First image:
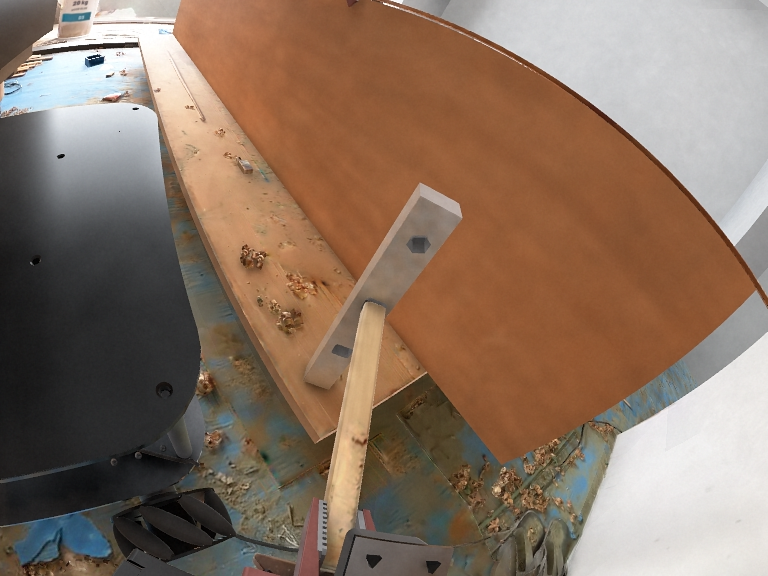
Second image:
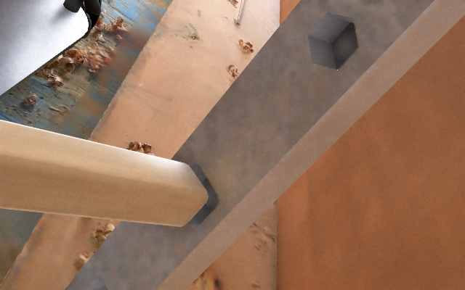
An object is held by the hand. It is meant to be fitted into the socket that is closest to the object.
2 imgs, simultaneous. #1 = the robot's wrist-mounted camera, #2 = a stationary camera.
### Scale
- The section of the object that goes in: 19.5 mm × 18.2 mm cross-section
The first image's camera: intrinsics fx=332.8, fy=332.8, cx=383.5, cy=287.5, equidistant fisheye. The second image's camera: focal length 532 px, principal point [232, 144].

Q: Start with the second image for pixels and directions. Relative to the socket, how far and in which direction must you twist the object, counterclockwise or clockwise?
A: Twist it 6° clockwise.
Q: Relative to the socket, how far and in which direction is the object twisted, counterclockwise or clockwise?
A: It's twisted 6° counterclockwise.
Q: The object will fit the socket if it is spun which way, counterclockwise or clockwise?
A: clockwise
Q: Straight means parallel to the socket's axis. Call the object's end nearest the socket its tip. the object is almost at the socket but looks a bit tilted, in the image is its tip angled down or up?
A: its tip is angled down.
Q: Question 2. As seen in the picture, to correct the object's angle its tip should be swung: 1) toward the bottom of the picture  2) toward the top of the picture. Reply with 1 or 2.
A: 2
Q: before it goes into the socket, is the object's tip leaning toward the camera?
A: no
